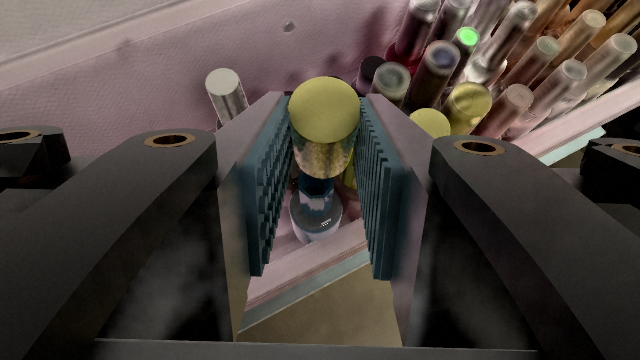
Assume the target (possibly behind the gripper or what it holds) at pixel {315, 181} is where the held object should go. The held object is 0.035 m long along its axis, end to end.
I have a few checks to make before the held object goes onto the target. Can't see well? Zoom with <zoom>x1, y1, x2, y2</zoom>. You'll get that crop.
<zoom>250, 80, 410, 240</zoom>
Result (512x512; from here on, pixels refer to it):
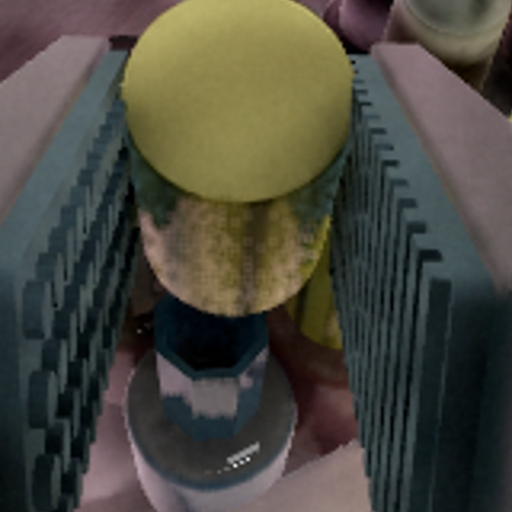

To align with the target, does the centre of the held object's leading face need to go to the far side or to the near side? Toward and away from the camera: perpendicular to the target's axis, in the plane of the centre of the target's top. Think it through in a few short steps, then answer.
Leading end at [233, 229], target at [210, 325]
Gap along the axis ≈ 24.4 mm
Pushed straight on, it lands at [229, 306]
Its miss has a component of 19.5 px to the far side
Scale that way ≈ 6.9 px/mm
Offset = 19.5 / 6.9 = 2.8 mm
Final answer: near side

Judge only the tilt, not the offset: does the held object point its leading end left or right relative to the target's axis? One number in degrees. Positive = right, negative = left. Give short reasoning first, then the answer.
Leading end at [233, 229]
30 mm back along its center line: [238, 116]
If it were straight, that would be at [240, 88]
The difference has a component of 1.3 px left
At about 11.03 px/mm, that's 1.3 / 11.03 = 0.1 mm
Its tail end leans asin(0.1 / 30) = 0° that way
Final answer: 0

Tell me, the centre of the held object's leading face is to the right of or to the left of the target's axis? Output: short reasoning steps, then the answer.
Leading end at [233, 229], target at [210, 325]
Gap along the axis ≈ 24.4 mm
Pushed straight on, it lands at [229, 306]
Its miss has a component of 18.2 px right
Scale that way ≈ 7.39 px/mm
Offset = 18.2 / 7.39 = 2.5 mm
Final answer: right
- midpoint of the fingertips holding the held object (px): [236, 168]
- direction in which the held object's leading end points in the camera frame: [-0.01, 0.26, 0.96]
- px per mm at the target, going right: 7.4
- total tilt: 6 deg
